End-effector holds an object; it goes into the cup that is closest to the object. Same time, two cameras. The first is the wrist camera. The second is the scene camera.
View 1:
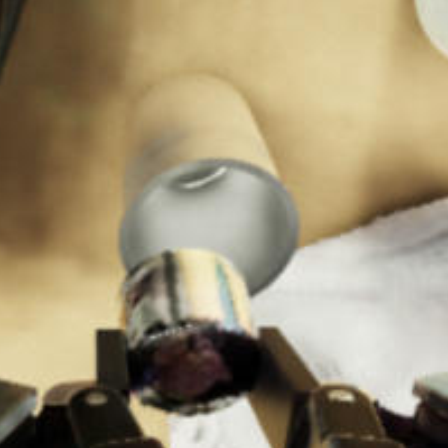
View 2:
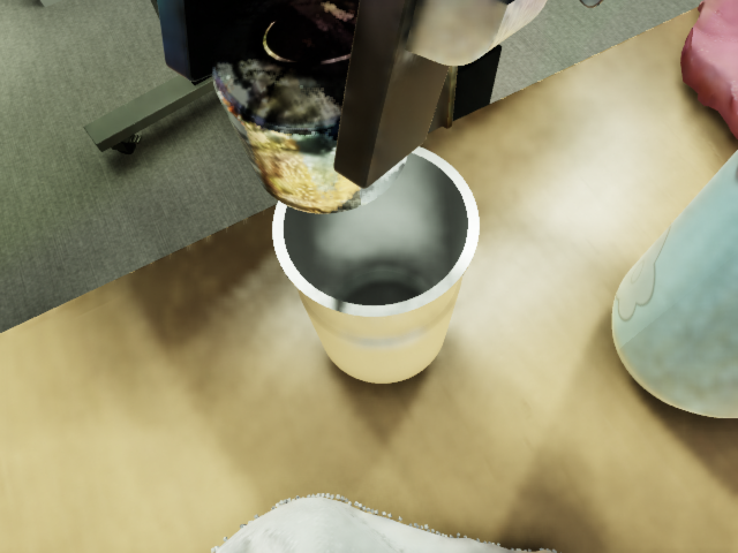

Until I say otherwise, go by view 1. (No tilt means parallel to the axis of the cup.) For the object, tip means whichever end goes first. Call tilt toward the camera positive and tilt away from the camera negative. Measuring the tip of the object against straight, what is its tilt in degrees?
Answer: +3.5°
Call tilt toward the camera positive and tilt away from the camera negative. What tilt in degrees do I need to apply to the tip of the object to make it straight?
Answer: -3.5°
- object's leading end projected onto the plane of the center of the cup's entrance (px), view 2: (341, 209)
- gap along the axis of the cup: 28 mm
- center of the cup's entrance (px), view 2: (374, 221)
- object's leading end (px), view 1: (180, 298)
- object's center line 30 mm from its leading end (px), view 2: (308, 44)
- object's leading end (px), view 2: (329, 144)
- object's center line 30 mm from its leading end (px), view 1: (192, 375)
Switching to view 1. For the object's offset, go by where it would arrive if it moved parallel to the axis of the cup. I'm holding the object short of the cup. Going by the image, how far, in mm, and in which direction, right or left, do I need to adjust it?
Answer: 10 mm, right
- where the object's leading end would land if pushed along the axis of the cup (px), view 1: (175, 246)
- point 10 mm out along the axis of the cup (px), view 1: (210, 258)
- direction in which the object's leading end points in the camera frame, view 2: [0.06, 0.38, 0.92]
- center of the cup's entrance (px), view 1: (207, 240)
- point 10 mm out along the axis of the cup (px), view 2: (373, 201)
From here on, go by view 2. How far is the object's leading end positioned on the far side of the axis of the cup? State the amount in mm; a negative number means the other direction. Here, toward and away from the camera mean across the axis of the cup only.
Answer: 5
